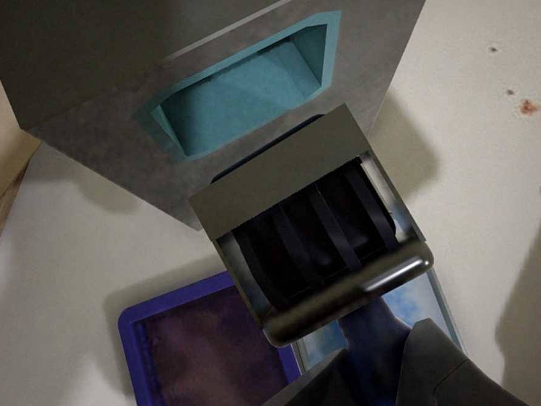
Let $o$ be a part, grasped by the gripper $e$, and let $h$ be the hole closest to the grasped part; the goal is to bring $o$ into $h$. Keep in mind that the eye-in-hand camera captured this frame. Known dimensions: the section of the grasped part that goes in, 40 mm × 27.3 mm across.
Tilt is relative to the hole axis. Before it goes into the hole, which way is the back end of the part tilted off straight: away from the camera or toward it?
The back end is tilted 8° away from the camera.

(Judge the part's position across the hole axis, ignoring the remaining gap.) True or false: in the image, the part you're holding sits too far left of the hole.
True

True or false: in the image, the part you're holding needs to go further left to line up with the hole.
False
